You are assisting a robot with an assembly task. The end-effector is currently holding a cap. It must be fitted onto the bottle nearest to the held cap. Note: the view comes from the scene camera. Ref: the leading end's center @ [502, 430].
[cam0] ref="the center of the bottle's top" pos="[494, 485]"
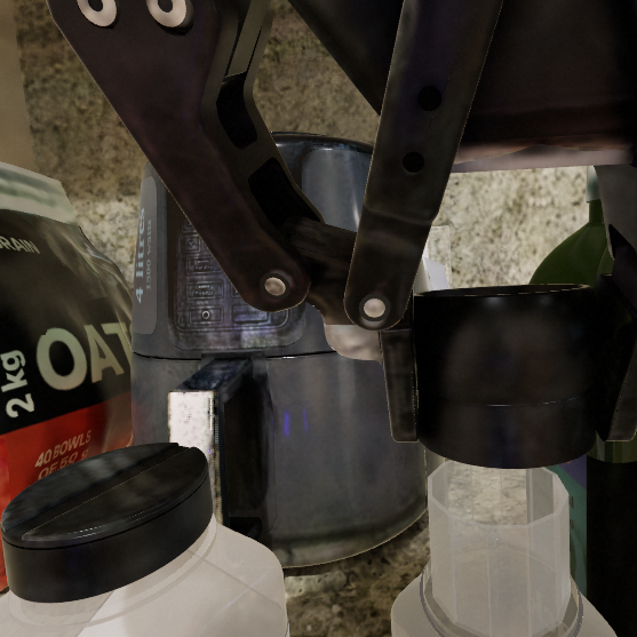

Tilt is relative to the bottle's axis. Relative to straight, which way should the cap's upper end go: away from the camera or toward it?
Its upper end should go toward the camera.
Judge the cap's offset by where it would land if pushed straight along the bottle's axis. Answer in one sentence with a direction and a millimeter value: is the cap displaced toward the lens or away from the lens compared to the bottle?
It is displaced 8.0 mm toward the lens.
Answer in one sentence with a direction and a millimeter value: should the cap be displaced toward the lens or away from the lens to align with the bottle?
It should be displaced 8.0 mm away from the lens.
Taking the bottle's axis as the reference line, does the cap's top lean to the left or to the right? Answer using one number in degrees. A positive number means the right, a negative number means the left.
-1
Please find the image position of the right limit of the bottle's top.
[566, 489]
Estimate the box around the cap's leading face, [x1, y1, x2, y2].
[417, 404, 595, 469]
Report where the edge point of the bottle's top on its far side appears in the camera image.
[493, 453]
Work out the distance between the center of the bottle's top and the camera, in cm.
14.4 cm
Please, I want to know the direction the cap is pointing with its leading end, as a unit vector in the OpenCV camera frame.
[0.06, 1.00, 0.05]
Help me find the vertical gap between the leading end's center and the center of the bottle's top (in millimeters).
20.7 mm
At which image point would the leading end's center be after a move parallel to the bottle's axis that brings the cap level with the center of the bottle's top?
[504, 501]
